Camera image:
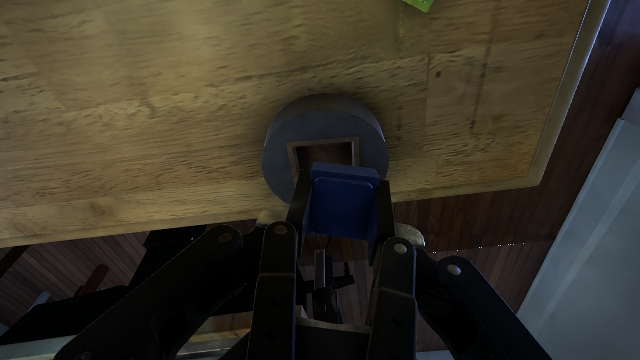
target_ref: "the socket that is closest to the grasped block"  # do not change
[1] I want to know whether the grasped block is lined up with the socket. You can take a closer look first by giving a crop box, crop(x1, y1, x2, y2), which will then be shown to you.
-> crop(230, 100, 410, 280)
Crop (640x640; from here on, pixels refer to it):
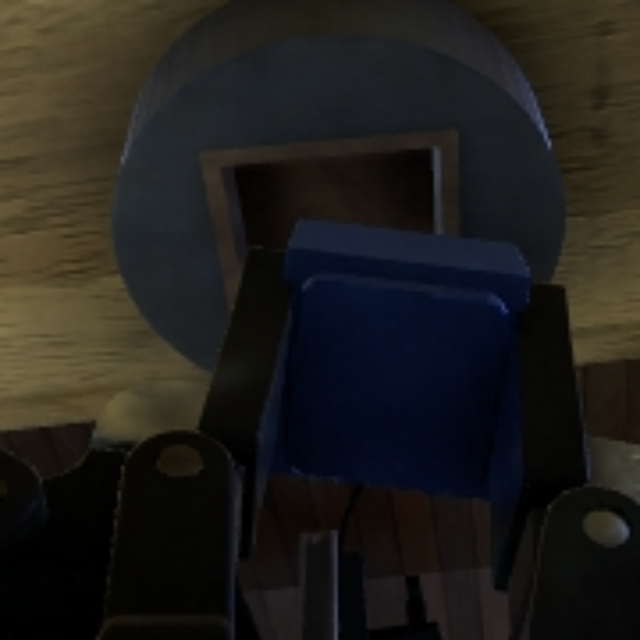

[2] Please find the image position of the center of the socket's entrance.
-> [338, 244]

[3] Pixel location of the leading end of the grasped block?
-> [394, 334]

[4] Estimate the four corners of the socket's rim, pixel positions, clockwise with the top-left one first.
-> [220, 166], [439, 146], [444, 315], [249, 331]

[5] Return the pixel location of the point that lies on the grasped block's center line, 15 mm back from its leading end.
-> [393, 368]

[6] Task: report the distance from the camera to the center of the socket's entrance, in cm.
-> 17.6 cm

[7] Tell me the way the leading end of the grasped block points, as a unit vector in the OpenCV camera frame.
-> [0.07, -0.25, 0.96]

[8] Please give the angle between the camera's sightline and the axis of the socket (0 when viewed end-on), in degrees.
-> 37

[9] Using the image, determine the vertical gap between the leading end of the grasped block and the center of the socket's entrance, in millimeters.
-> 19

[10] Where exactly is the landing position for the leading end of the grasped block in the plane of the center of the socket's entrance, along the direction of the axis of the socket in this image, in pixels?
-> [386, 257]

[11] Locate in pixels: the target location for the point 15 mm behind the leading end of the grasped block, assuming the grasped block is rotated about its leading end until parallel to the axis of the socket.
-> [401, 406]

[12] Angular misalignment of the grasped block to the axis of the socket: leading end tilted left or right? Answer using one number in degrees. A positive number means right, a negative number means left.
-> 3

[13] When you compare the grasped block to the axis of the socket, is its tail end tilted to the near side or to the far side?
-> Near side

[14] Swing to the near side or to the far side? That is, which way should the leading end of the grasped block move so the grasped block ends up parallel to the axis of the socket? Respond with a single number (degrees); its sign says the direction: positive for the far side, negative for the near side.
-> -24

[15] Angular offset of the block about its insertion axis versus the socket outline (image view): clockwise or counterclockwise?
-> clockwise

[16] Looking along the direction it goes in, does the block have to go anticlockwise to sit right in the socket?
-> Yes

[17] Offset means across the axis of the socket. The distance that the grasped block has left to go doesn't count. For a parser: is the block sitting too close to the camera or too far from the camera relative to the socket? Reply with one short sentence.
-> It is too far from the camera.

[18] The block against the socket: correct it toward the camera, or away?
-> toward the camera

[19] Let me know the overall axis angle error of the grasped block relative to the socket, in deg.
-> 24
